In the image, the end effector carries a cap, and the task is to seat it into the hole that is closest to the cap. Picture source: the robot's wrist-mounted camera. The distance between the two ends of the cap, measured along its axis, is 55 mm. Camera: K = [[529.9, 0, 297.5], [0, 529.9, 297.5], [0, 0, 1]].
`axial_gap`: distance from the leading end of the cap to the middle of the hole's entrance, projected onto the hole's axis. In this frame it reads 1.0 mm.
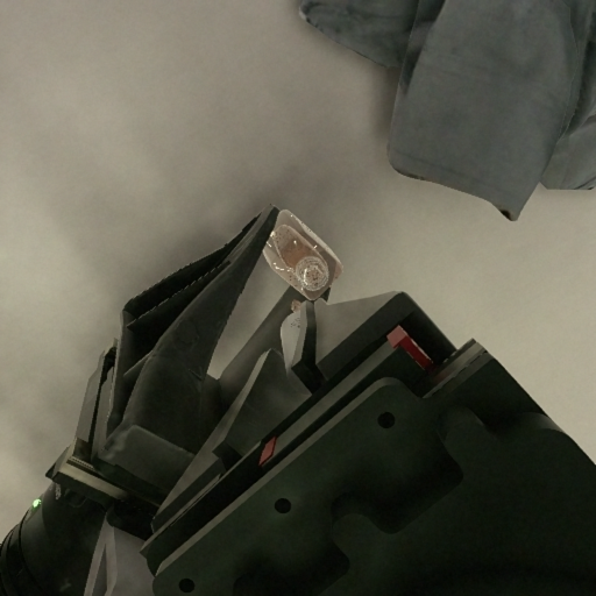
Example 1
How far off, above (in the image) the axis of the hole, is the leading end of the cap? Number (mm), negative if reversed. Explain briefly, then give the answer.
Leading end at [295, 303], hole at [314, 277]
Gap along the axis ≈ 1.0 mm
Pushed straight in, it lands at [294, 302]
Its miss has a component of 22.9 px down in the image
Scale that way ≈ 2.48 px/mm
Offset = 22.9 / 2.48 = 9.2 mm
Answer: -9.2
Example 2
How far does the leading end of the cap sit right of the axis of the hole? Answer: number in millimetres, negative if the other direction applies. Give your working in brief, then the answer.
Leading end at [295, 303], hole at [314, 277]
Gap along the axis ≈ 1.0 mm
Pushed straight in, it lands at [294, 302]
Its miss has a component of 19.5 px left
Scale that way ≈ 2.61 px/mm
Offset = 19.5 / 2.61 = 7.5 mm
Answer: -7.5
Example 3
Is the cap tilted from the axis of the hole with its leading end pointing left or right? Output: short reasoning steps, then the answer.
Leading end at [295, 303]
10 mm back along its center line: [297, 313]
If it were straight, that would be at [301, 314]
The difference has a component of 3.6 px left
At about 2.75 px/mm, that's 3.6 / 2.75 = 1.3 mm
Its back end leans asin(1.3 / 10) = 7° that way, so its leading end points right
Answer: right
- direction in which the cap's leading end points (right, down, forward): [-0.09, -0.35, 0.93]
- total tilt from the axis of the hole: 8°
